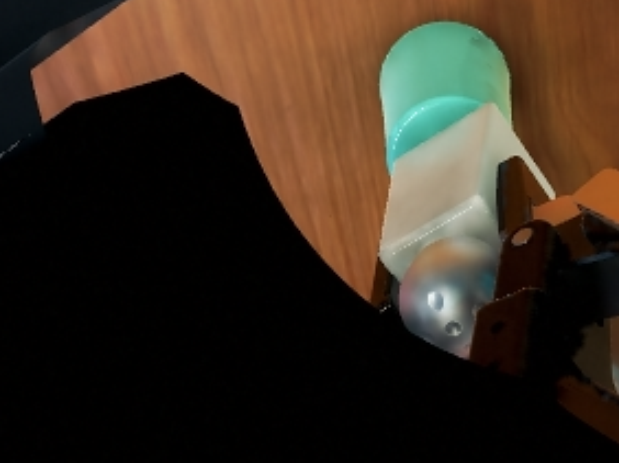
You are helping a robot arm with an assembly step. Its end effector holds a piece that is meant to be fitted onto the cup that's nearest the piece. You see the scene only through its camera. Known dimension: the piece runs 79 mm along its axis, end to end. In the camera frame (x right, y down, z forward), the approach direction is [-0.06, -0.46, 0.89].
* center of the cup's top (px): [451, 158]
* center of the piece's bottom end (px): [475, 177]
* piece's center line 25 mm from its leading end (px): [469, 214]
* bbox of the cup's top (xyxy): [388, 98, 513, 214]
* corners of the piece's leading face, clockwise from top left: [392, 160], [492, 98], [557, 194], [459, 249]
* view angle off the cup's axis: 24°
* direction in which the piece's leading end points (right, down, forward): [0.06, -0.41, 0.91]
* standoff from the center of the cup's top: 5.2 mm
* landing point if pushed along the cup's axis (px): [473, 170]
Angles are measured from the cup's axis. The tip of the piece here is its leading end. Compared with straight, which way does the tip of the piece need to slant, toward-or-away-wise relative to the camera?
Toward the camera
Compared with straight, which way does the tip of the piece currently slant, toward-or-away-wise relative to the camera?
Away from the camera
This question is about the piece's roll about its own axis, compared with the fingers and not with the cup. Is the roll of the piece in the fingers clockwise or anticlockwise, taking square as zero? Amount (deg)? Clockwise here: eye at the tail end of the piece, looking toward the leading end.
anticlockwise, 1°
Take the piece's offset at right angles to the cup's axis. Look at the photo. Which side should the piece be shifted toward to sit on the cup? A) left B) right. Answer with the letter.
A
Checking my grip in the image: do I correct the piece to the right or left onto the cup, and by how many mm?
Left, 6.4 mm
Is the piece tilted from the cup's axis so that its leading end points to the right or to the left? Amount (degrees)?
right, 7°
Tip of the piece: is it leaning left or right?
Right.
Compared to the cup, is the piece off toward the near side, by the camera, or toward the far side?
Toward the far side, 4.6 mm.
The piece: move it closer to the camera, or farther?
Closer
